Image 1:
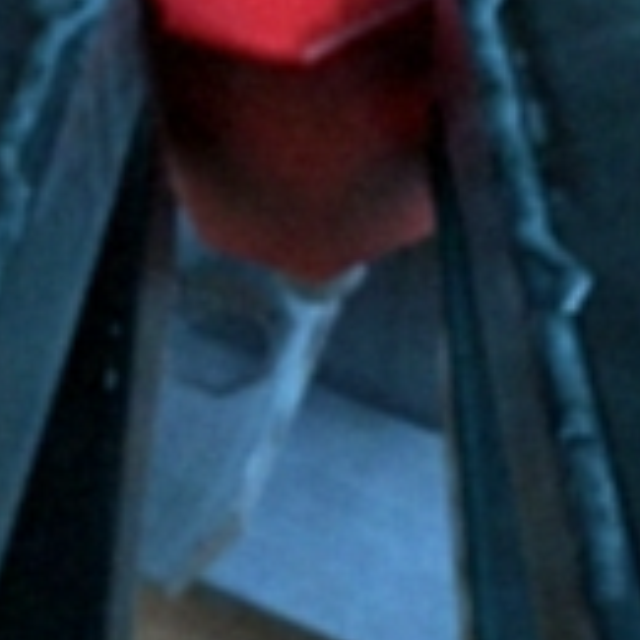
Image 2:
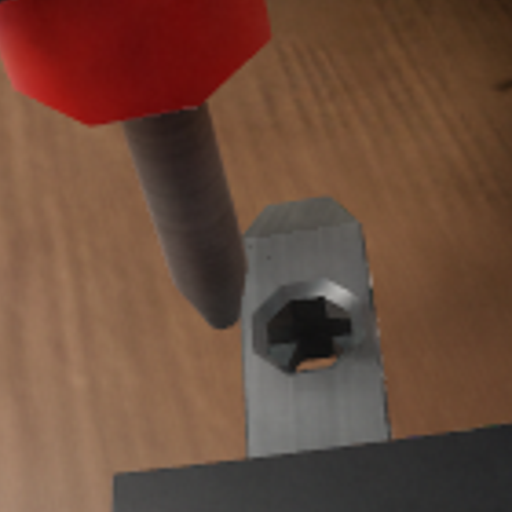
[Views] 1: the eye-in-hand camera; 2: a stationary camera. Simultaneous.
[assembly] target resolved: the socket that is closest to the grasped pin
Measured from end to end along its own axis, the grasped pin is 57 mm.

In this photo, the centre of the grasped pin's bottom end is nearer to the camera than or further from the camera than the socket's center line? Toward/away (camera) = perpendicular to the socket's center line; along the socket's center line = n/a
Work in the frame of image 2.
Nearer
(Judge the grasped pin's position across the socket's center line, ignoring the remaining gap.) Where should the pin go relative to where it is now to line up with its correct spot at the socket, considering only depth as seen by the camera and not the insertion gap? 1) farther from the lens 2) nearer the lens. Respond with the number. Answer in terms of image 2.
1
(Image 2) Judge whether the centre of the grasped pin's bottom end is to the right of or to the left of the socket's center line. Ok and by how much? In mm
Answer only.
6.1 mm left
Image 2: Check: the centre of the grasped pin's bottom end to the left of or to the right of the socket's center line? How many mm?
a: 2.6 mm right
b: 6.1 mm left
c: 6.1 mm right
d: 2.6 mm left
b
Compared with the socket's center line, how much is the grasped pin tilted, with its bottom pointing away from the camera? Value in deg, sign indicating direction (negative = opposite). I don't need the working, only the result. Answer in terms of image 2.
-1
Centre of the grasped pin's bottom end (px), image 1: (319,286)
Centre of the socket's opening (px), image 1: (219,323)
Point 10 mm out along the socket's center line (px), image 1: (213,277)
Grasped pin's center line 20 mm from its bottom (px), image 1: (312,181)
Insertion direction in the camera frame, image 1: [0.06, 0.45, 0.89]
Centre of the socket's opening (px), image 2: (307,326)
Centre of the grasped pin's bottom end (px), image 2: (223,318)
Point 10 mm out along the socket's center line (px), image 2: (289,247)
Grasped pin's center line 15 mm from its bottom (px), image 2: (184,181)
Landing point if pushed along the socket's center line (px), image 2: (239,365)
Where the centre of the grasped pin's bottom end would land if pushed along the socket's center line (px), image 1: (318,315)
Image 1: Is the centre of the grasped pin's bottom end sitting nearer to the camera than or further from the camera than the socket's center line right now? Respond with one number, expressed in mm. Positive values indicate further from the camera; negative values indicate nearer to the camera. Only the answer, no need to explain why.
0.1
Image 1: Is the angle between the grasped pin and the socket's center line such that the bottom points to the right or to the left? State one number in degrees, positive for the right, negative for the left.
1
